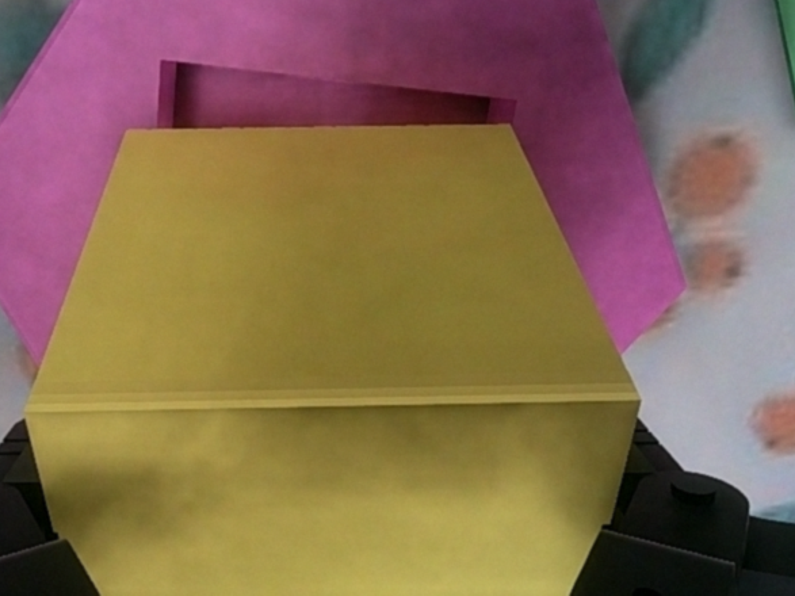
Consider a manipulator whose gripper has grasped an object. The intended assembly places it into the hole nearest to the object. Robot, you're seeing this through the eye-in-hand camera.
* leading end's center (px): (321, 286)
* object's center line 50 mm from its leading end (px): (326, 486)
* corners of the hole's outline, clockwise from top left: (159, 59), (520, 100), (458, 413), (142, 382)
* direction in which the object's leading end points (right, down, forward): [-0.01, -0.53, 0.85]
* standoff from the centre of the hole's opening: 9.4 mm
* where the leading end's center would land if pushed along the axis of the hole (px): (321, 266)
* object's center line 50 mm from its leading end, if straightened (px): (324, 432)
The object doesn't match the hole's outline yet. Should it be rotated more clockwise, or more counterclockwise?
It should be rotated more clockwise.
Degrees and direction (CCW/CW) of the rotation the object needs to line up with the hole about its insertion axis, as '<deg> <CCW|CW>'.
7 CW
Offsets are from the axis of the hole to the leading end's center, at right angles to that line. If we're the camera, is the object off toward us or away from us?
away from us
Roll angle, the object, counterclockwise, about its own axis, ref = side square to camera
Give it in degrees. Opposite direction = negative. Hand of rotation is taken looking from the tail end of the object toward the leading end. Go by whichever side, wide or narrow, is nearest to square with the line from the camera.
-1
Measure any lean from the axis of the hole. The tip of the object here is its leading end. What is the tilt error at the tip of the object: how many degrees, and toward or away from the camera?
12° toward the camera
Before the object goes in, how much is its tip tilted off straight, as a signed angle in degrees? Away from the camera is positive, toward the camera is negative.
-12°
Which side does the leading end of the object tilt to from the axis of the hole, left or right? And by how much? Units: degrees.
0°
